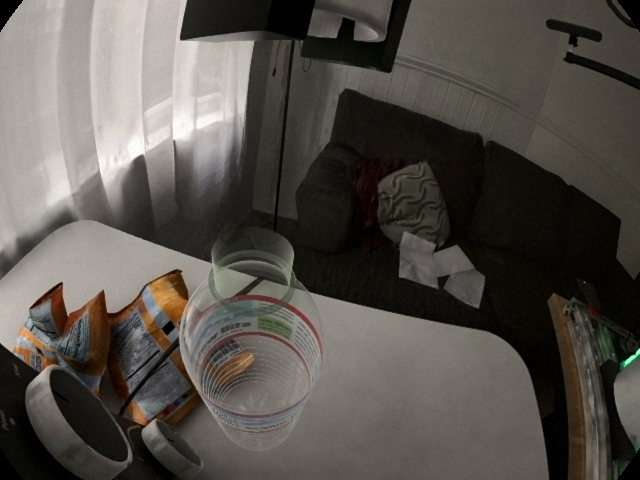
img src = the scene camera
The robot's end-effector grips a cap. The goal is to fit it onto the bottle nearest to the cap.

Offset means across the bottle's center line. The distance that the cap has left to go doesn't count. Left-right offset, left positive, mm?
-7.0 mm
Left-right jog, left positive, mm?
7.0 mm
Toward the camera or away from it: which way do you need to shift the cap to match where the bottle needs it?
Away
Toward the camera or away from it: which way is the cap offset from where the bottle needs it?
Toward
